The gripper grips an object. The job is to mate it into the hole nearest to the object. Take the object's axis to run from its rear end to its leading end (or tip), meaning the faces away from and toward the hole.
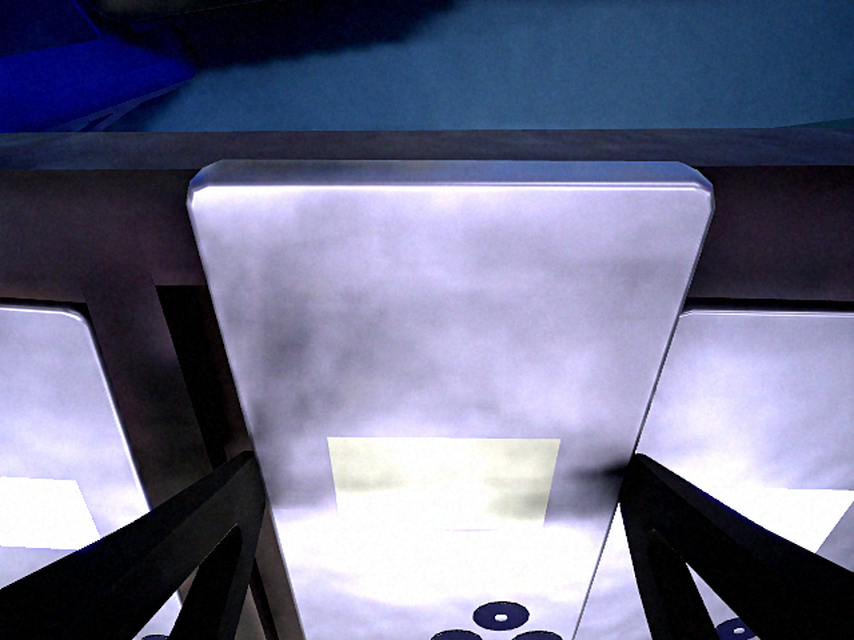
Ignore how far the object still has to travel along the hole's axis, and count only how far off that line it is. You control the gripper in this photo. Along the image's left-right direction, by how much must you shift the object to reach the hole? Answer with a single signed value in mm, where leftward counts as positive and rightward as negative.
+15.3 mm

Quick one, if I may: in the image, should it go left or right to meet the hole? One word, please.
left

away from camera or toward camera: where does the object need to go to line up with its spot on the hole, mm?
away from camera, 27.7 mm

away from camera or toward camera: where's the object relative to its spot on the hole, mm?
toward camera, 27.7 mm
